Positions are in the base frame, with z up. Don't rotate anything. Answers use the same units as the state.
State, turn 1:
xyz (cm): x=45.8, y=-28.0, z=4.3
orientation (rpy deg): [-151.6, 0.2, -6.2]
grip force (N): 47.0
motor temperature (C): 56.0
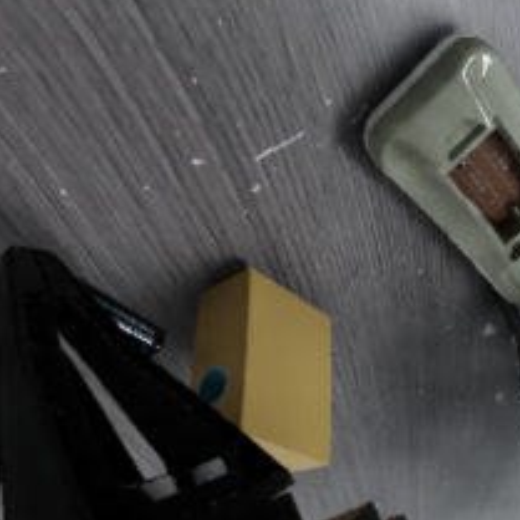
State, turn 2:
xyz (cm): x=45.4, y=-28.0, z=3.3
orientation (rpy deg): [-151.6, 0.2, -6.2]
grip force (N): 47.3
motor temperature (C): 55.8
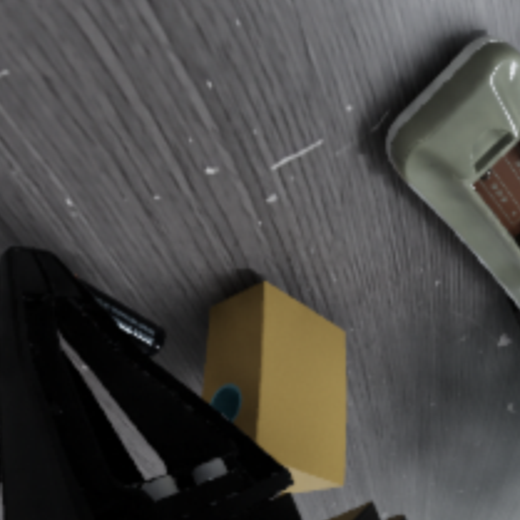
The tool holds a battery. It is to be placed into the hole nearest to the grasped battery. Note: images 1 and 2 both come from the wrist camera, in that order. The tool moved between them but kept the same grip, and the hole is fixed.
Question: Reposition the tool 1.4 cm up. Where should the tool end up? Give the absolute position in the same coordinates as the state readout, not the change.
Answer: x=45.4, y=-28.0, z=4.7
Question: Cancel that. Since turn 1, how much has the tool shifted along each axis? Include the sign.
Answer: x=-0.4, y=0.0, z=-1.0
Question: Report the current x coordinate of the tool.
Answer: 45.4
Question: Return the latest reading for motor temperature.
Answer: 55.8 C
